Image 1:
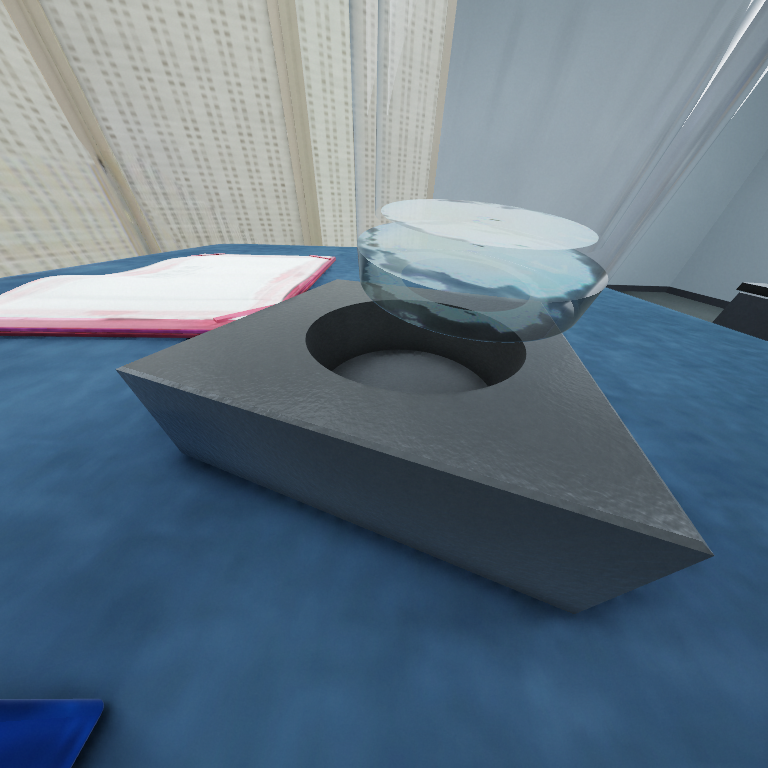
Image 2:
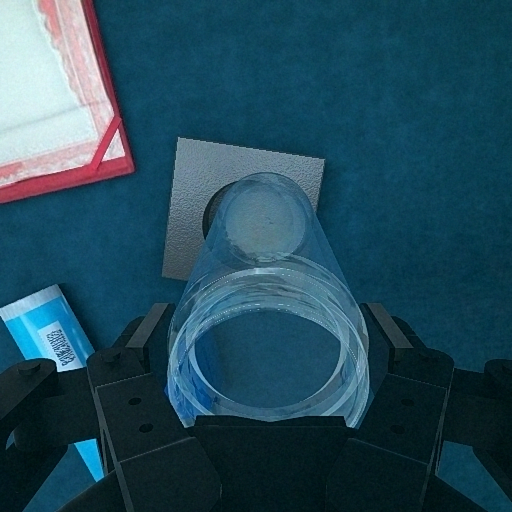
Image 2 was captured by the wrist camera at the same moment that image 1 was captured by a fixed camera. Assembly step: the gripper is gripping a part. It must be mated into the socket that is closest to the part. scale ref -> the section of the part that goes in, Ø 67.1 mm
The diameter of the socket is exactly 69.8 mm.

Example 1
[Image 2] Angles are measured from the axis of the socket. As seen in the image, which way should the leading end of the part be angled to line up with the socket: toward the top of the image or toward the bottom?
bottom
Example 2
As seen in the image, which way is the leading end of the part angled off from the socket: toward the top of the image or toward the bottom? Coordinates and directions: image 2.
top
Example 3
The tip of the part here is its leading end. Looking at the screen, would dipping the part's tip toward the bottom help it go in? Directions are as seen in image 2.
Yes
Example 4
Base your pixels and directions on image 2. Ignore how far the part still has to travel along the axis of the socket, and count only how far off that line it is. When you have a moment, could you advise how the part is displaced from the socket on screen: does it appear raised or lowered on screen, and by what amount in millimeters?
Raised, 8.0 mm
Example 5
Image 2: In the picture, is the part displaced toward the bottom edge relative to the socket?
No
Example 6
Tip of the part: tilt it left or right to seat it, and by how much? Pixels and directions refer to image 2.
Right by 4°
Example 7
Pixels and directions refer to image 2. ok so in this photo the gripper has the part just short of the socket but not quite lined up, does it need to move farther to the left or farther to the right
farther to the left
